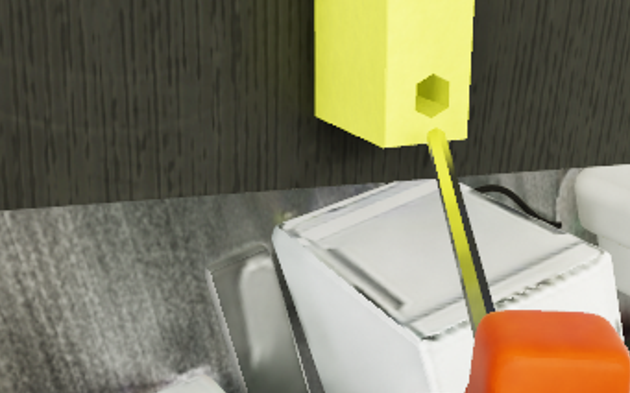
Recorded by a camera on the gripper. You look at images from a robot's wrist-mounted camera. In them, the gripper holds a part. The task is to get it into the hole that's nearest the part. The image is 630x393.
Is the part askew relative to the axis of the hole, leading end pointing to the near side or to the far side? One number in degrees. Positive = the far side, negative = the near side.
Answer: 22

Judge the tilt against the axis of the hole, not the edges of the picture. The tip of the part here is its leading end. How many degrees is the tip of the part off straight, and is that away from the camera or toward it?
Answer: 22°, away from the camera

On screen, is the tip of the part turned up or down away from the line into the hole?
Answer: up

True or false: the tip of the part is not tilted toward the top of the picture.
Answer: False

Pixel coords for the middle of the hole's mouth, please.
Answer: [432, 96]

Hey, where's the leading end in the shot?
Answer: [435, 135]

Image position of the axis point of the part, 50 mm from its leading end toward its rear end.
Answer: [452, 215]

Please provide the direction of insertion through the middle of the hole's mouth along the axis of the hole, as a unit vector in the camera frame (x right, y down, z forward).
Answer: [-0.43, -0.40, 0.81]

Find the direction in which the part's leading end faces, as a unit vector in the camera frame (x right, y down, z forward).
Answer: [0.00, -0.53, 0.85]

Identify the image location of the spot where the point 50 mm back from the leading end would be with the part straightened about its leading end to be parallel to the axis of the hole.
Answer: [556, 185]

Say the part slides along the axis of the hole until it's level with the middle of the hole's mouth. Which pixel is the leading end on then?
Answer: [423, 130]
